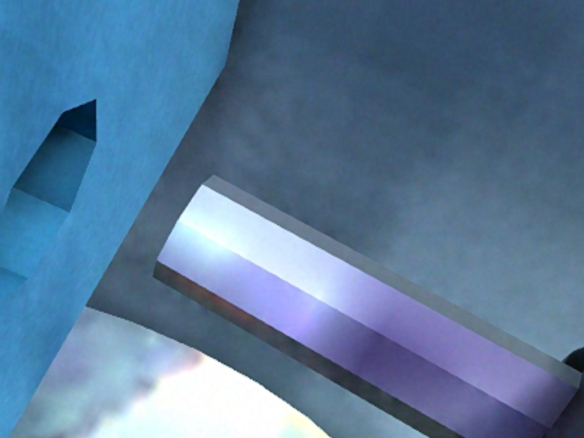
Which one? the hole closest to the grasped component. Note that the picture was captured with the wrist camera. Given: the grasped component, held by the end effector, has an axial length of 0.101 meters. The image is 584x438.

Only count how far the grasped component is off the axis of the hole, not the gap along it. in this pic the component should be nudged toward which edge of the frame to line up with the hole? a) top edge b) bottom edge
b
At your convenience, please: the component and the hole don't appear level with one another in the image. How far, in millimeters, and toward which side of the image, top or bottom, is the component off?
Toward the top, 1.8 mm
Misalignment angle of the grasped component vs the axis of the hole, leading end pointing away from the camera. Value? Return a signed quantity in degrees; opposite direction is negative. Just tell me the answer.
-0.1
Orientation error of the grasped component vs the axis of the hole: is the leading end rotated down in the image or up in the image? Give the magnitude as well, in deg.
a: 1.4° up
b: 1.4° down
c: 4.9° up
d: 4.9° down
c
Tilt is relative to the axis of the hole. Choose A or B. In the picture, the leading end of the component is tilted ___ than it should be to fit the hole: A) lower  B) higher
B
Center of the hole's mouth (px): [44, 202]
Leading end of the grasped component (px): [183, 225]
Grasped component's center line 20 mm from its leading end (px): [514, 410]
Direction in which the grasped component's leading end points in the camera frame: [-0.85, -0.49, -0.19]
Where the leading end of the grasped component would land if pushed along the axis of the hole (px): [62, 170]
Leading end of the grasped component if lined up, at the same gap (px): [166, 256]
